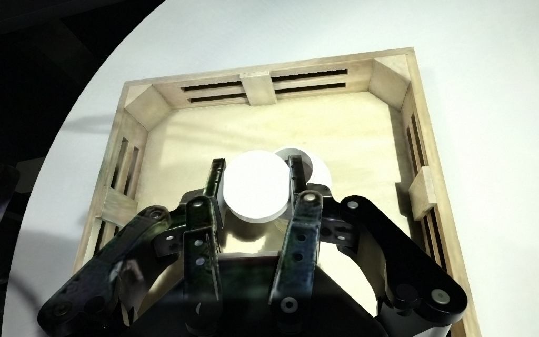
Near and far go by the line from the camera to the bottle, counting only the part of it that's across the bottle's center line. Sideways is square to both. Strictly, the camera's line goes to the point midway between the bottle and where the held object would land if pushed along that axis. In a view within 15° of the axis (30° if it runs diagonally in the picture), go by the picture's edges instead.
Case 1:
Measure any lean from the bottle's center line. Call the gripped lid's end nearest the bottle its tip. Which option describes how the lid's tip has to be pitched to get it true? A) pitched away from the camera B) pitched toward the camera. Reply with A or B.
B
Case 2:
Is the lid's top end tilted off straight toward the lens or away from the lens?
Toward the lens, 6 degrees.
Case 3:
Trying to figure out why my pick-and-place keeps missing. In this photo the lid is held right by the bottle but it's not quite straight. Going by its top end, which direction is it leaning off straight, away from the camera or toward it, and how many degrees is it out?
Toward the camera, 6°
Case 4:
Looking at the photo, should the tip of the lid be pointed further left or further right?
It should be pointed further right.
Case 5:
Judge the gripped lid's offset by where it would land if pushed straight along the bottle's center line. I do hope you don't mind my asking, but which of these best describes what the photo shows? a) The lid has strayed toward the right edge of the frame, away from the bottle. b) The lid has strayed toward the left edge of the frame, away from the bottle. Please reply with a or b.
b
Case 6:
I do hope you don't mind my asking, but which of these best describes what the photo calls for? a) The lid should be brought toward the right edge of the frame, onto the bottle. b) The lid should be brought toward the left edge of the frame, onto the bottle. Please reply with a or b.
a
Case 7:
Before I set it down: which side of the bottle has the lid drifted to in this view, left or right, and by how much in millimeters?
Left, 22 millimeters
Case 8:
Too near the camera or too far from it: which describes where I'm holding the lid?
Too near the camera.
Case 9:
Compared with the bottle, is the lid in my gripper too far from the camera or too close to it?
It's too close to the camera.
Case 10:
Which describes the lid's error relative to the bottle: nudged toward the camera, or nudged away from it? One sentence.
It's nudged toward the camera.
